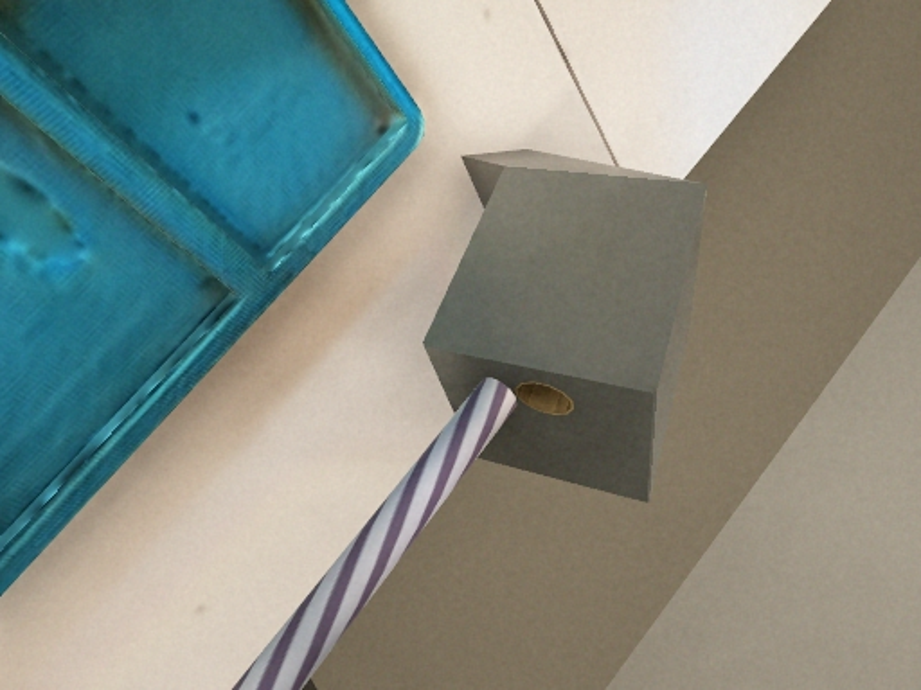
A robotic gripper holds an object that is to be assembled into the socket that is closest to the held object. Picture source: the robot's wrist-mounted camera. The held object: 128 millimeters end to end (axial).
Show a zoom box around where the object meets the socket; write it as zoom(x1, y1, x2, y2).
zoom(310, 260, 620, 570)
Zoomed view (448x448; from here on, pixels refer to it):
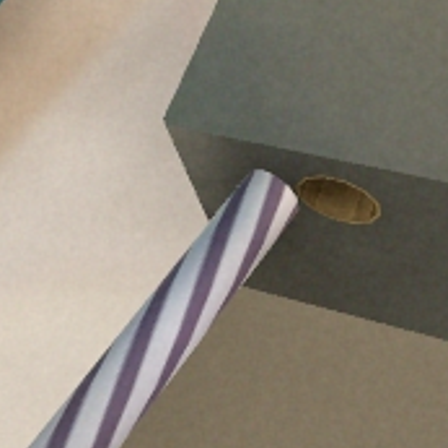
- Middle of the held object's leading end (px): (274, 190)
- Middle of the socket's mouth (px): (337, 200)
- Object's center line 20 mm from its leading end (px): (173, 319)
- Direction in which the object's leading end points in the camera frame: [0.58, -0.68, 0.45]
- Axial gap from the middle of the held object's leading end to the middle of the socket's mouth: 2.8 mm
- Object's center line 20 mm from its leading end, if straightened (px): (216, 344)
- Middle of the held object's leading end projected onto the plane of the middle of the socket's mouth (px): (281, 170)

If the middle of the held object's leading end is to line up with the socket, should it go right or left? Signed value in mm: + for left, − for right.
-7.6

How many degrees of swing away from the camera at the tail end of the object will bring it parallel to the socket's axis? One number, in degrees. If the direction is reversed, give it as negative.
2

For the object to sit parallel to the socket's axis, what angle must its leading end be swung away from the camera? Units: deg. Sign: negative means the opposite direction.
-2

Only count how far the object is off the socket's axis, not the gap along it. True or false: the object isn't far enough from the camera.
True
